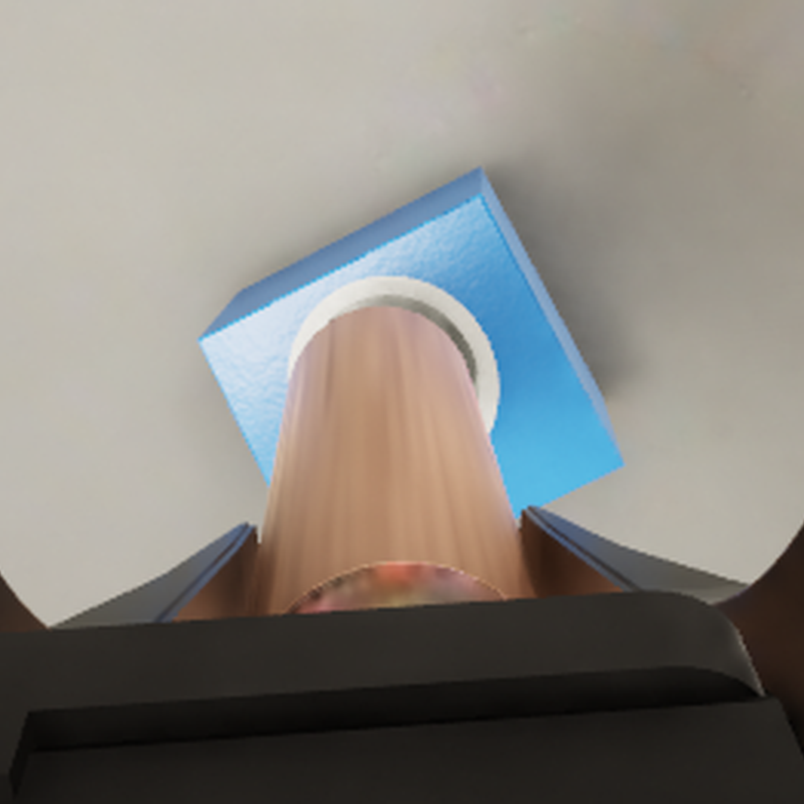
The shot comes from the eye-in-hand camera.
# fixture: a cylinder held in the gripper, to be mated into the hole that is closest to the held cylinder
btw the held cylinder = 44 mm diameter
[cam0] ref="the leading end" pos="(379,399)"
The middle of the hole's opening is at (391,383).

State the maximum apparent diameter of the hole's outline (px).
181 px

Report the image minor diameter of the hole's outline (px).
171 px

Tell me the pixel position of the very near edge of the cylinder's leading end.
(401,307)

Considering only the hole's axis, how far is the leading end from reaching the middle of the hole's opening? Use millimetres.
18.3 mm

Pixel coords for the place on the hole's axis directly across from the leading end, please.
(384,417)

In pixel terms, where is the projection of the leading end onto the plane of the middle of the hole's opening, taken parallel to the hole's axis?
(387,367)

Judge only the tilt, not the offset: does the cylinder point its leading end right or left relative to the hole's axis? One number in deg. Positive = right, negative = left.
-7.8

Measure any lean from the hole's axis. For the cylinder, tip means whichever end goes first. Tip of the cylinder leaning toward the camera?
No

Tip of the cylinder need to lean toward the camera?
Yes

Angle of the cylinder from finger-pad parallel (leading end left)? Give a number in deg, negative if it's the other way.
0.2

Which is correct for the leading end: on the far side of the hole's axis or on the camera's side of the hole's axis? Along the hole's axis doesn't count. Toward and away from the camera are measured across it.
Camera's side

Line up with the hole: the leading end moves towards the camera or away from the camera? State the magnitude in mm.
Away, 3.7 mm

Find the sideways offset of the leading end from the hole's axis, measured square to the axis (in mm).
4.2 mm
